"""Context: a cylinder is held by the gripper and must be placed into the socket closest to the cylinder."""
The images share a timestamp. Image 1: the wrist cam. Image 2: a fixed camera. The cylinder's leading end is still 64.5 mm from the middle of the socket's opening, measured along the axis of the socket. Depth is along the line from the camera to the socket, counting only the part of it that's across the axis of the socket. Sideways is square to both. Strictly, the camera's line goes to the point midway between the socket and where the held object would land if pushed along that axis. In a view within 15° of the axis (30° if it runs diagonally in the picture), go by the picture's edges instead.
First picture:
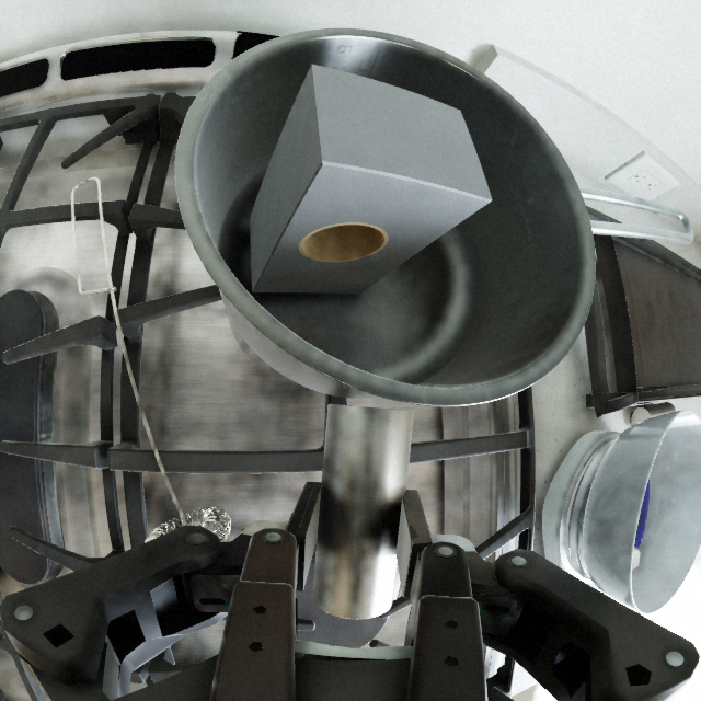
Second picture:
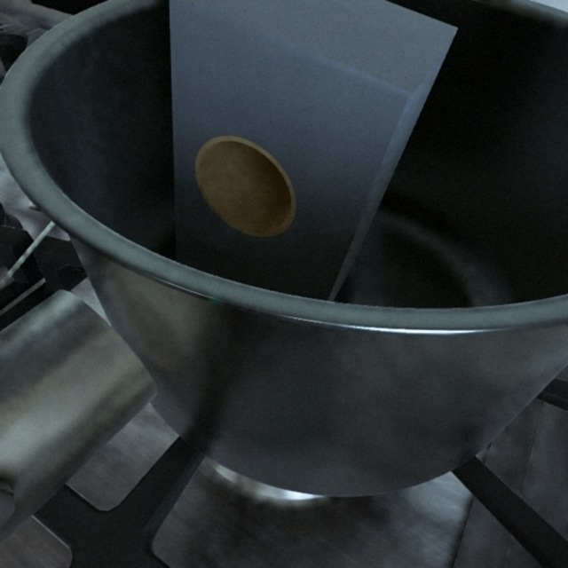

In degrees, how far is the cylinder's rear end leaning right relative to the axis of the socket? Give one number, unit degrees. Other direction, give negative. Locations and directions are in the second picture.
-8
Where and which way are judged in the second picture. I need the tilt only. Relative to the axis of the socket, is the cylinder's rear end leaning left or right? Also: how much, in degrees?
8° left
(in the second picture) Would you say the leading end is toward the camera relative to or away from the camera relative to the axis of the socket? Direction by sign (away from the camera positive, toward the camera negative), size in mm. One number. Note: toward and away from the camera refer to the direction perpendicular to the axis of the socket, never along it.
-2.2
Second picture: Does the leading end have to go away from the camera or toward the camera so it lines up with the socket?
Away
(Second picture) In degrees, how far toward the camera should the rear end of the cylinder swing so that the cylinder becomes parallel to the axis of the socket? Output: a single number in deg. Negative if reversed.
9
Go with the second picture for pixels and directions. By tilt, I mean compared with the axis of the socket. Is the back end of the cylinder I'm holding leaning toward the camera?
No.
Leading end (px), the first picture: (370, 407)
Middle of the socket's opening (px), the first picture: (343, 244)
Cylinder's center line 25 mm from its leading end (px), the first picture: (365, 475)
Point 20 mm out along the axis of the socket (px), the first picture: (349, 291)
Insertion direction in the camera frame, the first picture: [-0.12, -0.98, 0.15]
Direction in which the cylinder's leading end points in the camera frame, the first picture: [0.09, -0.98, 0.16]
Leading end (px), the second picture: (108, 344)
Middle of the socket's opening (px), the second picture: (244, 190)
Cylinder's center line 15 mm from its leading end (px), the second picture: (48, 393)
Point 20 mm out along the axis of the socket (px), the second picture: (209, 227)
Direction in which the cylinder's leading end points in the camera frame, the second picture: [0.61, -0.60, 0.51]
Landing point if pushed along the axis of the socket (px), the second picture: (250, 190)
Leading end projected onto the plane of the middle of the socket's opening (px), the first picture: (350, 243)
